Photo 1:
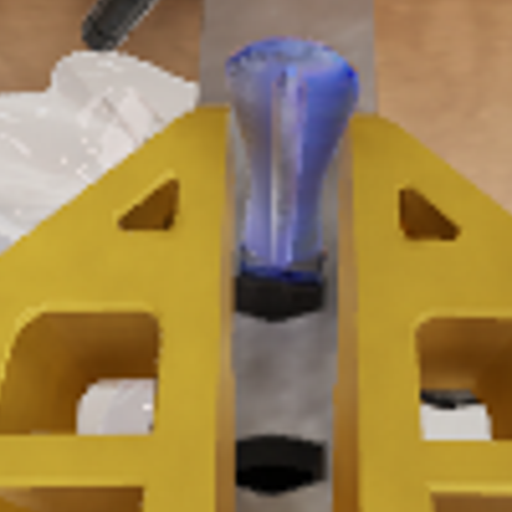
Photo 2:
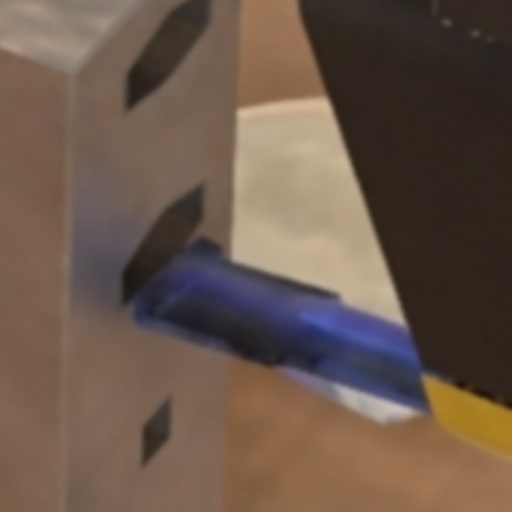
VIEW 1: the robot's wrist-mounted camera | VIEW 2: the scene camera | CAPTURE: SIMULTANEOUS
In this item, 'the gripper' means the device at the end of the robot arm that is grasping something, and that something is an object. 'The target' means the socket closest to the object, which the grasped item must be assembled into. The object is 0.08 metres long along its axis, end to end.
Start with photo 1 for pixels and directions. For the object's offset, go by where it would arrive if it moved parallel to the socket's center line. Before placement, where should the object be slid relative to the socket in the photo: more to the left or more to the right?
It should be slid more to the left.

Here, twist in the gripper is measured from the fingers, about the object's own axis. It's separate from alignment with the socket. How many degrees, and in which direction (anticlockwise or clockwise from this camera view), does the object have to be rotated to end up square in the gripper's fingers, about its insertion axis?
7.2°, anticlockwise

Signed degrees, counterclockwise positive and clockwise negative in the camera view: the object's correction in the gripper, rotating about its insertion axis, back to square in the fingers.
7.2°

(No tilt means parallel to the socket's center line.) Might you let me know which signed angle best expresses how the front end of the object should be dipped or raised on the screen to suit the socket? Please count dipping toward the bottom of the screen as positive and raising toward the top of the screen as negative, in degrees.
+3.4°

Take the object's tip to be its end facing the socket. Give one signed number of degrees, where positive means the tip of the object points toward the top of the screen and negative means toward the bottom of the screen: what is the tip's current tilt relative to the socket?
3.4

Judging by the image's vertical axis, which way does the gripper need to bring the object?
Down
